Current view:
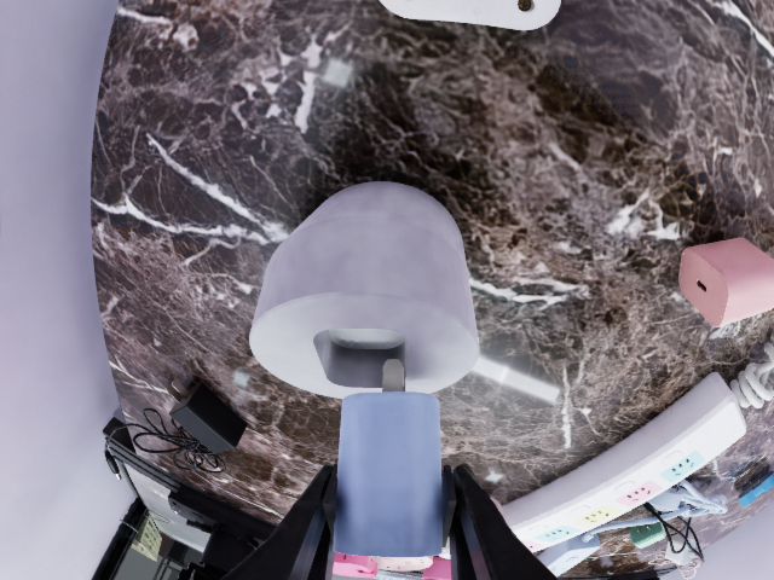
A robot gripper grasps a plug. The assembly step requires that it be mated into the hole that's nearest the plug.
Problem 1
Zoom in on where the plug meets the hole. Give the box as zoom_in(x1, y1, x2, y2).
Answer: zoom_in(250, 200, 630, 580)
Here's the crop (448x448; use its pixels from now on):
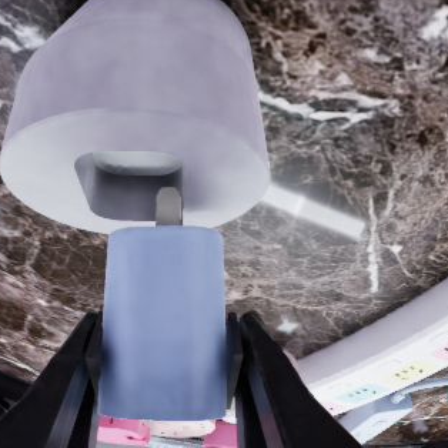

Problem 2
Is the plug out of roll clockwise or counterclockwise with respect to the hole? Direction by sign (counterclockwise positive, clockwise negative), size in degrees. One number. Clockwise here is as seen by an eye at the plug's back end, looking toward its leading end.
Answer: 5

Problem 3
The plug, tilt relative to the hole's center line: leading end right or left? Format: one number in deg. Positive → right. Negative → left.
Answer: 1

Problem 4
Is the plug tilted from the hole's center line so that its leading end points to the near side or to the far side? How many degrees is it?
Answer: Near side, 1°

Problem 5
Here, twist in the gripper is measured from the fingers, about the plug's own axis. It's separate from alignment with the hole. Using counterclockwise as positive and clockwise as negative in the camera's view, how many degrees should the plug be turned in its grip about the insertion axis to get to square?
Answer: -5°

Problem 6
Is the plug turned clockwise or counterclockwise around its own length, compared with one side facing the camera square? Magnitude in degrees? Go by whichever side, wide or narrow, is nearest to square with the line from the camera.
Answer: Counterclockwise, 5°
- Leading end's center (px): [170, 197]
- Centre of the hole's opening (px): [133, 191]
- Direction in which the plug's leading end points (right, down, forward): [0.02, -0.80, 0.59]
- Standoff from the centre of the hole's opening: 1.5 mm
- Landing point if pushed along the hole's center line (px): [170, 192]
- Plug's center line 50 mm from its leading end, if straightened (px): [169, 380]
